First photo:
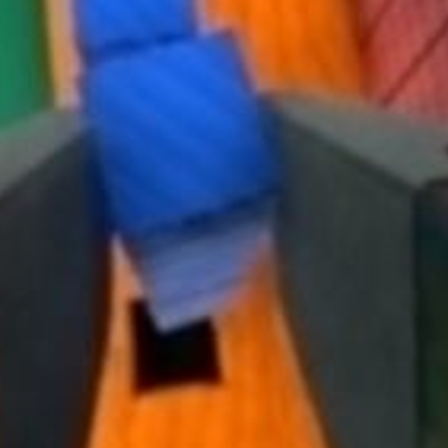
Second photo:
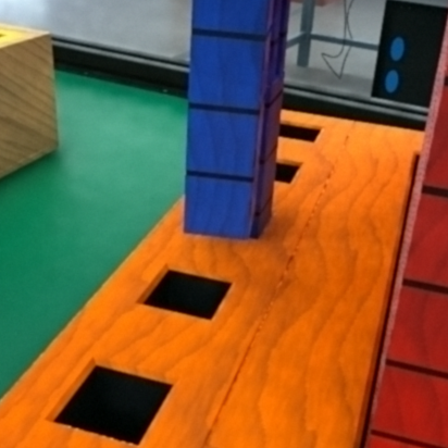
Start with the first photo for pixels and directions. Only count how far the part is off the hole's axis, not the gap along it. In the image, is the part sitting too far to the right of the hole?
Yes

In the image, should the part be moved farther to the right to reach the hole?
No

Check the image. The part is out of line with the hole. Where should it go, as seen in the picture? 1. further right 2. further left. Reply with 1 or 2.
2

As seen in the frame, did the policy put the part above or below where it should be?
Above

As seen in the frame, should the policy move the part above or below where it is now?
Below

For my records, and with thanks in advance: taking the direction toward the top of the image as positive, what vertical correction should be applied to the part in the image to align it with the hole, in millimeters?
-10 mm

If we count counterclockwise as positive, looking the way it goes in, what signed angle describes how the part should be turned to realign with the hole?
-10°

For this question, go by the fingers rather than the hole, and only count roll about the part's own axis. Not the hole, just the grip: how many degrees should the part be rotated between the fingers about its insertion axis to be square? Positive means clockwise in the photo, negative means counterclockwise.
13°

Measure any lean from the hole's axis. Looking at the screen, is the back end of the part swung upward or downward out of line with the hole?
upward

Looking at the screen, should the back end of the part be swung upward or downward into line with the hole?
downward

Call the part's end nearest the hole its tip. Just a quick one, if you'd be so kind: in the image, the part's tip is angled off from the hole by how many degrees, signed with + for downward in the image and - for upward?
+2°
